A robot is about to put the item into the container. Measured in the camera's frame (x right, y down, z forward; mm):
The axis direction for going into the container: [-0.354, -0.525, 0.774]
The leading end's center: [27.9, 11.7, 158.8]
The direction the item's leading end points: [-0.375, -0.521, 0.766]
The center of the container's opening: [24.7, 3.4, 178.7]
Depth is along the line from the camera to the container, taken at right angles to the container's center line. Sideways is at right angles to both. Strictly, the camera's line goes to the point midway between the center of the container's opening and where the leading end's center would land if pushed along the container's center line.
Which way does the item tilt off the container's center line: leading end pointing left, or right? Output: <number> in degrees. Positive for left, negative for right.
1.0

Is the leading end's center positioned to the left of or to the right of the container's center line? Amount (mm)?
1.2 mm left

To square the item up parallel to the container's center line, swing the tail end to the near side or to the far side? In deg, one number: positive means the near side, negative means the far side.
0.8

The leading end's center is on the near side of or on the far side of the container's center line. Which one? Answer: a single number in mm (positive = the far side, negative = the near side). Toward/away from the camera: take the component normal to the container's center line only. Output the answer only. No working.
-6.1
